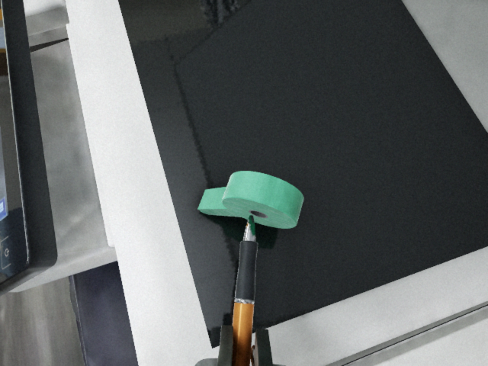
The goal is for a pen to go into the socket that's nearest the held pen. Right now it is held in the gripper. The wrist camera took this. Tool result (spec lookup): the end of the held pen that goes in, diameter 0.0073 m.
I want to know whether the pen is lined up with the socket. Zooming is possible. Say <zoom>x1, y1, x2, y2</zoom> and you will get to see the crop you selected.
<zoom>200, 170, 300, 270</zoom>
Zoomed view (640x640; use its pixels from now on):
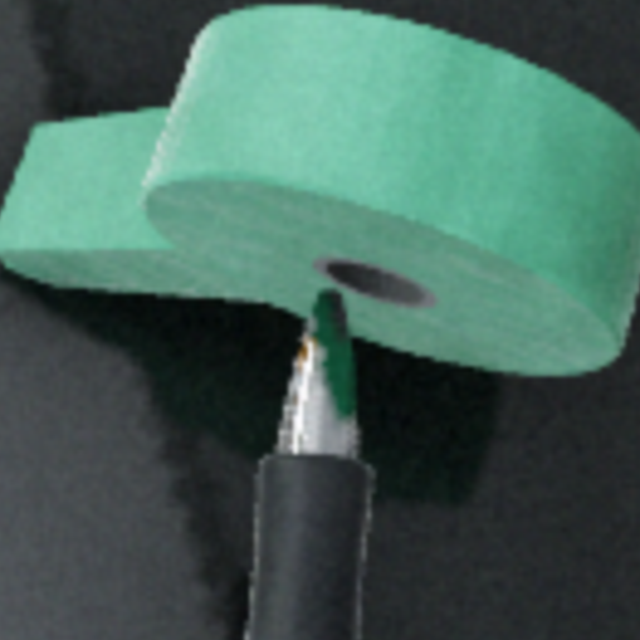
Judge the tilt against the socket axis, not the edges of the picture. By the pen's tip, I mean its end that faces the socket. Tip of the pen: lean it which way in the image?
Right
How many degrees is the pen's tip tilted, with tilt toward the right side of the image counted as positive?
-13.1°
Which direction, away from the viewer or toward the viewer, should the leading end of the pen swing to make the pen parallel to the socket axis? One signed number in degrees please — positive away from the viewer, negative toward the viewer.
-1.3
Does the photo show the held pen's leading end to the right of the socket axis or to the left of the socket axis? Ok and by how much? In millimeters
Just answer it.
4.1 mm left
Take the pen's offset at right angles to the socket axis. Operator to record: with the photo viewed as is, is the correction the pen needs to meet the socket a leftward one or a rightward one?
Rightward
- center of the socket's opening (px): (375, 282)
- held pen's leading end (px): (330, 292)
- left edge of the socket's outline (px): (324, 266)
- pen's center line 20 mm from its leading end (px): (315, 482)
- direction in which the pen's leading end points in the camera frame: [0.09, -0.93, 0.36]
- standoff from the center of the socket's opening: 2.4 mm
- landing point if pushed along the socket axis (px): (337, 271)
